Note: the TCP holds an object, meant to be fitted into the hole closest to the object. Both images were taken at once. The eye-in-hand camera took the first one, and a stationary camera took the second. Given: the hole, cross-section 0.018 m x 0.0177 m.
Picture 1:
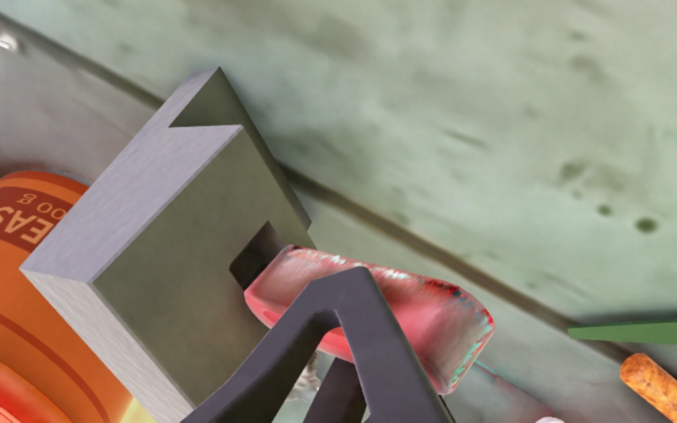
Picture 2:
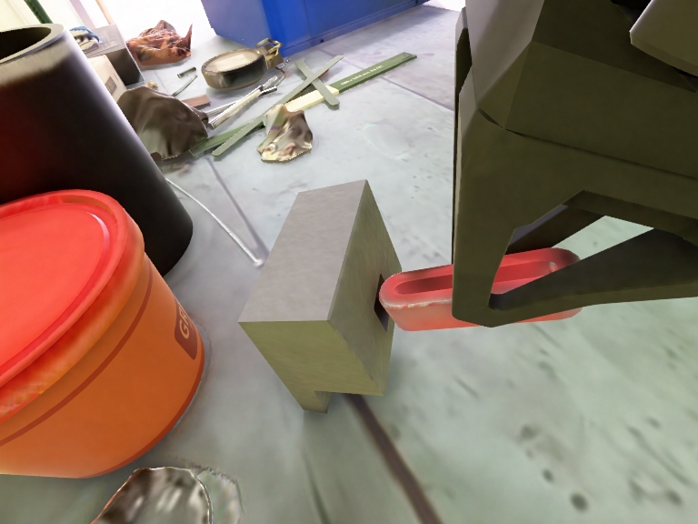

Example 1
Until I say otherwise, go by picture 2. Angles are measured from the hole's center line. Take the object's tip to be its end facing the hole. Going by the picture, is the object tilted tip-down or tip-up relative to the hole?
tip-down

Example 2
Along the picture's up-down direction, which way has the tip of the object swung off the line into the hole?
Downward

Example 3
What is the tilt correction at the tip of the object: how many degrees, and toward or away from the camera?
5° toward the camera

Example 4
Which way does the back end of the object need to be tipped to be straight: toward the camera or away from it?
The back end needs to be tipped away from the camera.

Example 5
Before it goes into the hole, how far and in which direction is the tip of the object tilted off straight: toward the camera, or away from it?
5° away from the camera

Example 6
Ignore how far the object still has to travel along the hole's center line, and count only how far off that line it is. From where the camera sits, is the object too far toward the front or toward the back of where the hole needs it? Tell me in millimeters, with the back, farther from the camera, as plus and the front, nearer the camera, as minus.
-4.3 mm
